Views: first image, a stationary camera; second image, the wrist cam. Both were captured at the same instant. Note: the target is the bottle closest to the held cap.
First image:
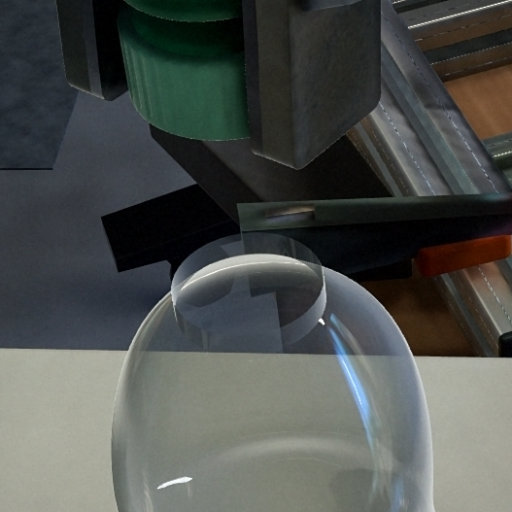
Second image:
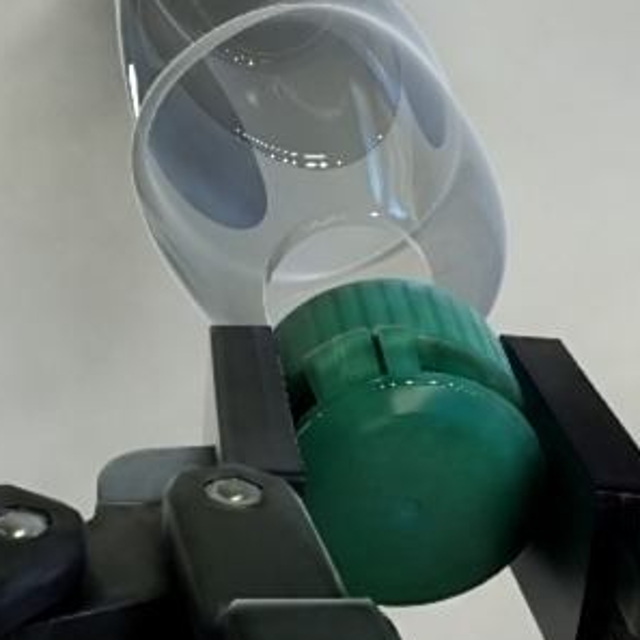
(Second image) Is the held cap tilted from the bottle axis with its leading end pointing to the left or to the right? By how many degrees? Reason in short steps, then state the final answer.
Leading end at (376, 392)
20 mm back along its center line: (407, 496)
If it were straight, that would be at (407, 494)
The difference has a component of 0.9 px to the left
At about 9.92 px/mm, that's 0.9 / 9.92 = 0.1 mm
Its back end leans asin(0.1 / 20) = 0° that way
Final answer: 0°
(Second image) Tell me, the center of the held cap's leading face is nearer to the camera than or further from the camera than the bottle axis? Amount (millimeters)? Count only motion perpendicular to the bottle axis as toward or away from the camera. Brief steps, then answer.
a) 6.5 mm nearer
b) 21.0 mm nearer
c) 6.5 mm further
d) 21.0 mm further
The second image: leading end at (376, 392), bottle at (345, 287)
The first image: leading end at (233, 76), bottle at (250, 303)
Let g be the gap along the axis, d the offset away from the second image's camera, and s the offset to the right in the second image
s ≈ -0.1 mm
In the second image it looks 12.4 mm out along the axis: 0.48 g + 0.88 d = 12.4
In the first image it looks 32.0 mm out along the axis: 0.74 g - 0.62 d - 0.25 s = 32.0
Solving: g = 37.8 mm, d = -6.5 mm
Final answer: a
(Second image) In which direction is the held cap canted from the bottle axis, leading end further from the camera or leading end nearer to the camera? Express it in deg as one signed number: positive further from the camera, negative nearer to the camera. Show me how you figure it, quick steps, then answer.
If it were straight, the held cap would be seen about 33° from end-on
It's seen about 33° from end-on
Its back end leans 33 - 33 = 0°
Final answer: 0
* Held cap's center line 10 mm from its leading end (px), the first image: (224, 16)
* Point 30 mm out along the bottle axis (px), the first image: (227, 147)
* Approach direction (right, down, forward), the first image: [0.13, 0.73, 0.67]
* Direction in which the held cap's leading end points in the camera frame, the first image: [0.14, 0.73, 0.67]
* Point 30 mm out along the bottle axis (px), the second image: (379, 400)
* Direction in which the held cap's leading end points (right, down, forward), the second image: [0.02, -0.42, 0.91]
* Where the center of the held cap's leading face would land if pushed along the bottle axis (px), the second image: (333, 249)
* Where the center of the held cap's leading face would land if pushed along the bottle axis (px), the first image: (261, 275)
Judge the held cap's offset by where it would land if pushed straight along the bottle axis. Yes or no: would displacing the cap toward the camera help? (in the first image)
Yes
